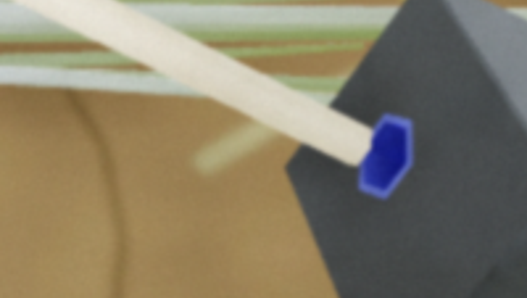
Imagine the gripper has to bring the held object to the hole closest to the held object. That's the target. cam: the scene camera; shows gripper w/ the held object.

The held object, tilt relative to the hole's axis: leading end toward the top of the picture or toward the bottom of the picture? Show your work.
Leading end at [359, 146]
30 mm back along its center line: [116, 25]
If it were straight, that would be at [114, 48]
The difference has a component of 21.3 px toward the top of the picture
At about 10.33 px/mm, that's 21.3 / 10.33 = 2.1 mm
Its rear end leans asin(2.1 / 30) = 4° that way, so its leading end points toward the bottom of the picture
Answer: Down

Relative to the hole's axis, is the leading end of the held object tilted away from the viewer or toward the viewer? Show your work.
If it were straight, the held object would be seen about 57° from end-on
It's seen about 61° from end-on
Its rear end leans 61 - 57 = 4° away from the viewer, so its leading end points toward the viewer
Answer: Toward

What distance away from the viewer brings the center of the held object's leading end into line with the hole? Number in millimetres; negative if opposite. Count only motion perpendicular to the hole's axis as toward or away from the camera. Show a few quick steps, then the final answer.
Leading end at [359, 146], hole at [385, 155]
Gap along the axis ≈ 3.5 mm
Pushed straight in, it lands at [384, 156]
Its miss has a component of 0.0 px away from the viewer
Scale that way ≈ 5.29 px/mm
Offset = 0.0 / 5.29 = 0.0 mm
Answer: 0.0

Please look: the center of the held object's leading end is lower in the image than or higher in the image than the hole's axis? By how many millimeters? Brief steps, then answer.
Leading end at [359, 146], hole at [385, 155]
Gap along the axis ≈ 3.5 mm
Pushed straight in, it lands at [384, 156]
Its miss has a component of 1.1 px toward the bottom of the picture
Scale that way ≈ 9.44 px/mm
Offset = 1.1 / 9.44 = 0.1 mm
Answer: Lower, 0.1 mm
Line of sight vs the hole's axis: 56 degrees
